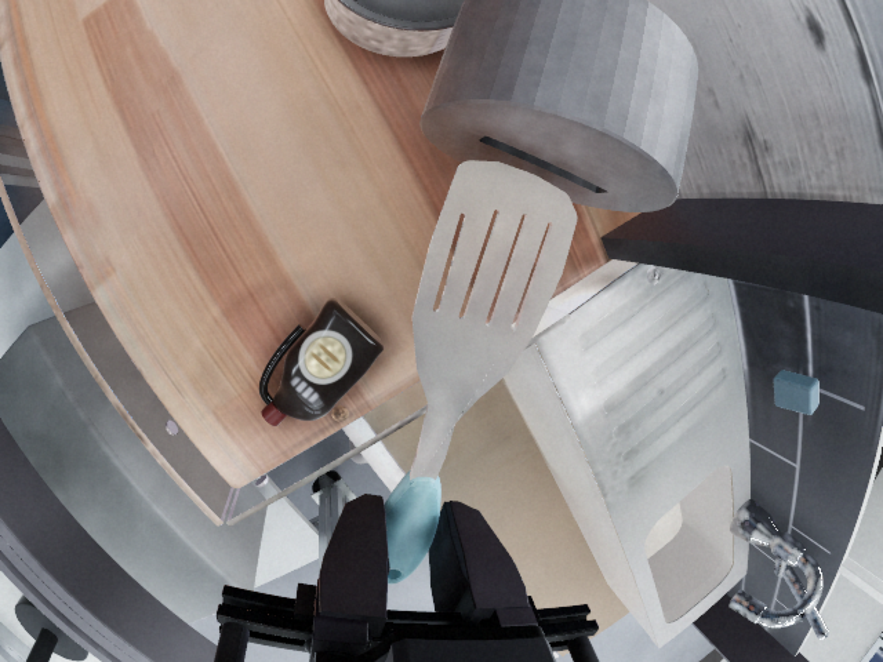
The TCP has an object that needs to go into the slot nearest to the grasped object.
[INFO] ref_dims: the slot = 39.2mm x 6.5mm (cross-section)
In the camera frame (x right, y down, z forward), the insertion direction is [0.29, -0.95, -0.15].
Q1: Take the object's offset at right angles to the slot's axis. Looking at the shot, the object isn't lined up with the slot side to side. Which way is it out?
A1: Left

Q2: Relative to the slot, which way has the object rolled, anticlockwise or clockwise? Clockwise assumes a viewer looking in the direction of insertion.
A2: anticlockwise

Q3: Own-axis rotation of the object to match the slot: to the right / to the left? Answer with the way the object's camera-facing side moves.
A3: right

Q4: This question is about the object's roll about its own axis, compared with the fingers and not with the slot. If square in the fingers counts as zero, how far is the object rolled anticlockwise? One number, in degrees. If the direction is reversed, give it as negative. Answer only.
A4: 2

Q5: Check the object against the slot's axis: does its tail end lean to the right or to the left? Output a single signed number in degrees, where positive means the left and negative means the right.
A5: 1

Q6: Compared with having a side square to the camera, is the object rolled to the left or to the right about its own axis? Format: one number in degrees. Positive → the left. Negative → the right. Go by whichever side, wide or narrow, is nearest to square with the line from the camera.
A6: -16

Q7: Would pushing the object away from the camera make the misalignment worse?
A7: No

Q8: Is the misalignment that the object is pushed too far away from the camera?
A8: No

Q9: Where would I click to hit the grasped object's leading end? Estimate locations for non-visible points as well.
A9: (526, 171)

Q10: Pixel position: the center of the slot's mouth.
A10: (546, 166)

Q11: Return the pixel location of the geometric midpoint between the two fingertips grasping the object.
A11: (405, 525)

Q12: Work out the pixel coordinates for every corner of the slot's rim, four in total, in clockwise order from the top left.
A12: (477, 140), (485, 135), (609, 192), (596, 193)

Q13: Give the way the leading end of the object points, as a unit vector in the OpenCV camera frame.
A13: [0.30, -0.93, -0.20]

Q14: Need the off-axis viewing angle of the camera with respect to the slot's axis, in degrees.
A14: 73

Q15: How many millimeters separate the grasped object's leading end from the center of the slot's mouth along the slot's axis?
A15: 4.9 mm

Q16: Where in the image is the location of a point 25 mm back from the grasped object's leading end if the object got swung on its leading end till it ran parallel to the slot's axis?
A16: (499, 263)

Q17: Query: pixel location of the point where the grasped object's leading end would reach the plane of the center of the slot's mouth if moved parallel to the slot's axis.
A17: (531, 154)

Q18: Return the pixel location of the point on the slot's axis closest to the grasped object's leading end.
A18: (541, 182)

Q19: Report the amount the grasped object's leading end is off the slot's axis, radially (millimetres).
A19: 7.2
